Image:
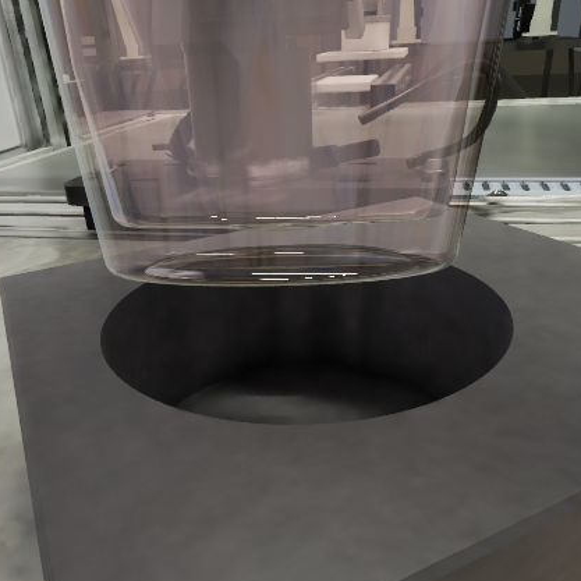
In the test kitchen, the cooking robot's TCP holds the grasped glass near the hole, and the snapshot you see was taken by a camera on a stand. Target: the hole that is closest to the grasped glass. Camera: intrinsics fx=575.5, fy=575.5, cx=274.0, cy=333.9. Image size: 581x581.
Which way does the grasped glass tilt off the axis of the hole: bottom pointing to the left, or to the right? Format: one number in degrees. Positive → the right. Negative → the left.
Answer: -1.4

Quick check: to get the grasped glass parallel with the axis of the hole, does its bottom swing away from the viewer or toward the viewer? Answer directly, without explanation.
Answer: Away

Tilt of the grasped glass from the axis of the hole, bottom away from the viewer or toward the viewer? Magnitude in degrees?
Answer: 15.5 deg toward

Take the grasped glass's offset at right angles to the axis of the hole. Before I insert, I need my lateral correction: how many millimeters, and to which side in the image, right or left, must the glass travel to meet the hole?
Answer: 3.6 mm, right

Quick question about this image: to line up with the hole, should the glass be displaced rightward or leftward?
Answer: It should be displaced rightward.
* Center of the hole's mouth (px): (302, 307)
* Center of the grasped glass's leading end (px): (281, 267)
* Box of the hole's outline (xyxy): [101, 243, 513, 424]
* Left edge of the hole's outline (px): (107, 316)
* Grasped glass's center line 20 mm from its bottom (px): (278, 153)
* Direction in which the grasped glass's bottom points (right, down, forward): [0.03, 0.98, 0.20]
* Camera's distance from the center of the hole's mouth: 10.8 cm
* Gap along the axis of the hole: 7.6 mm
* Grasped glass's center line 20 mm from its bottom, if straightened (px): (275, 155)
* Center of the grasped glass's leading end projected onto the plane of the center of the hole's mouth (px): (283, 305)
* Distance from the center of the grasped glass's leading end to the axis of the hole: 3.8 mm
